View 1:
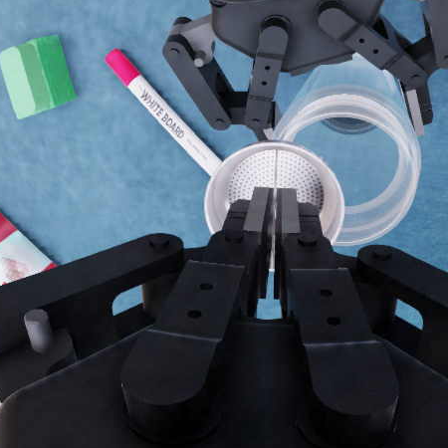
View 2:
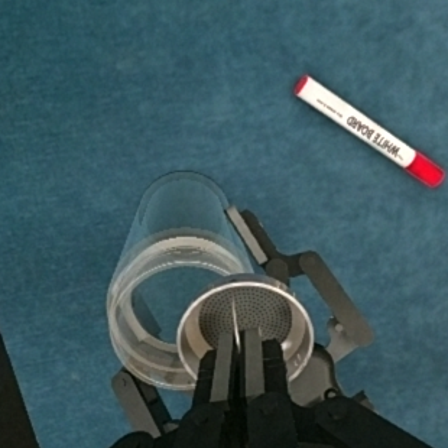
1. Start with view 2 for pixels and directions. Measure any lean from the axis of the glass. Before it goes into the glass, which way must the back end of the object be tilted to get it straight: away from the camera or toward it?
The back end must be tilted 6° toward the camera.
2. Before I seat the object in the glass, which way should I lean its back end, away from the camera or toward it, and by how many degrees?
Toward the camera, by 6 degrees.
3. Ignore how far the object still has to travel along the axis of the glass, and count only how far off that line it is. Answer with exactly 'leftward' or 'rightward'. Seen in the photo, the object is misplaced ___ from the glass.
rightward
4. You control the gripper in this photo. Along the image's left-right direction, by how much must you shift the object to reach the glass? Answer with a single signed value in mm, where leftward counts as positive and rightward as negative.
+24.5 mm
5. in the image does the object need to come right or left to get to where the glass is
left
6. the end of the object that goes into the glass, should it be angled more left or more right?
left
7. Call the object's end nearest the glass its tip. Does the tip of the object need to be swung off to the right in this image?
No.
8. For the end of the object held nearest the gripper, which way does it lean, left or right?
left
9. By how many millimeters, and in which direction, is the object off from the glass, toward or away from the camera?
5.7 mm toward the camera
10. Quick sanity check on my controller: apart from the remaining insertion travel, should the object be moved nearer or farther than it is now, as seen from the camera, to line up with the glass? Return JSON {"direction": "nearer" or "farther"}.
{"direction": "farther"}
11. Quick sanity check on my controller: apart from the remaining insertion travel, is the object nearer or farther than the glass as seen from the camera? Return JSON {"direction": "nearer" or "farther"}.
{"direction": "nearer"}
